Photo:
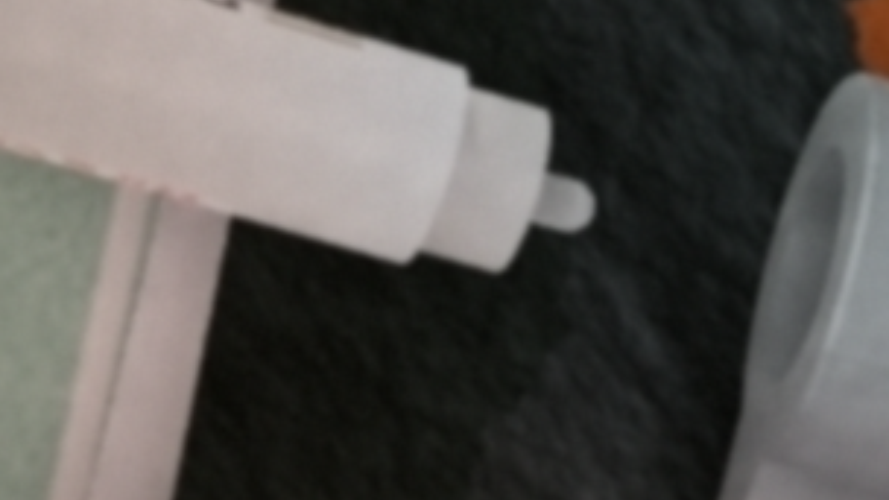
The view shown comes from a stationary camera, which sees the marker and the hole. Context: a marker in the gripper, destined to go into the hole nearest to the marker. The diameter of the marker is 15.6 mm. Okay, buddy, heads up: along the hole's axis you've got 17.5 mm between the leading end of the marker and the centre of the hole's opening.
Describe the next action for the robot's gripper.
Swing the marker's tail end 6 deg away from the camera, pivoting on its leading end. Then push it straight in.
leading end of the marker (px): (592, 212)
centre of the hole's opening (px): (805, 264)
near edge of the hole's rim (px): (829, 270)
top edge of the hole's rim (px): (836, 145)
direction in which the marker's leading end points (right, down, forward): [0.91, 0.30, 0.31]
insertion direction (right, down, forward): [0.94, 0.26, 0.21]
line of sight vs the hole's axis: 78 deg
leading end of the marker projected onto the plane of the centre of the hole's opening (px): (804, 267)
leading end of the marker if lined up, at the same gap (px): (592, 208)
